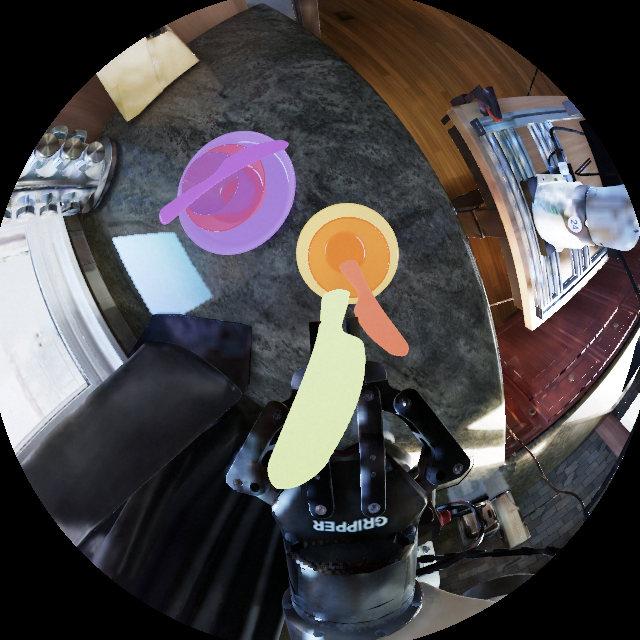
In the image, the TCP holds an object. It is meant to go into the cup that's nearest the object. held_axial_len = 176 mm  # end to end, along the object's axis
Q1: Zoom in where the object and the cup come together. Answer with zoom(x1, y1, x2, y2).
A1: zoom(220, 160, 460, 400)
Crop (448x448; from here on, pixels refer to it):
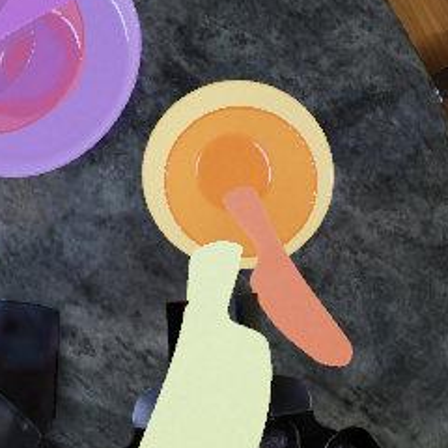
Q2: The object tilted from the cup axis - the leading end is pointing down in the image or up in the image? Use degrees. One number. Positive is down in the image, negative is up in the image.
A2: 0.1
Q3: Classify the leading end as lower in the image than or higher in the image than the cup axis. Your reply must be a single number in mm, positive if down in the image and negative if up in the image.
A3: 28.4
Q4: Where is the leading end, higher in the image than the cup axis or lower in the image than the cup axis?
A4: lower
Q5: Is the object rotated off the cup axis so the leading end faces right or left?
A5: right
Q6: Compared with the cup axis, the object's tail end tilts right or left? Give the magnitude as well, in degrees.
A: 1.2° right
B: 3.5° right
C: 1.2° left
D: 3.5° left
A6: D
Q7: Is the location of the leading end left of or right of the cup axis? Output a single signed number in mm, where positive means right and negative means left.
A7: -11.0
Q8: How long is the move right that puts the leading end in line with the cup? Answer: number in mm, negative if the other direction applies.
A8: 11.0
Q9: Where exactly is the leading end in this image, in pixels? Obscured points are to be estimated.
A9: (218, 244)
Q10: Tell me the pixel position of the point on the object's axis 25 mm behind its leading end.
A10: (216, 258)
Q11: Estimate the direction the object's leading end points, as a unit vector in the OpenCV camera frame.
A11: [0.11, -0.34, 0.93]
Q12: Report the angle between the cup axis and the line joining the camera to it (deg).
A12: 6.4
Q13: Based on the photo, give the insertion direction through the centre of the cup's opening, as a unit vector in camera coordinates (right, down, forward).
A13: [0.05, -0.35, 0.94]
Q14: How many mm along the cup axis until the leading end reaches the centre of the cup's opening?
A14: Can't tell exactly from nearly end-on: about 0 to 22 mm. A side view would settle it.
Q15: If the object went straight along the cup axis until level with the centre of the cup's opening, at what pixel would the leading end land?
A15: (218, 239)
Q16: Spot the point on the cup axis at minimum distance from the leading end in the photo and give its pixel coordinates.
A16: (243, 185)
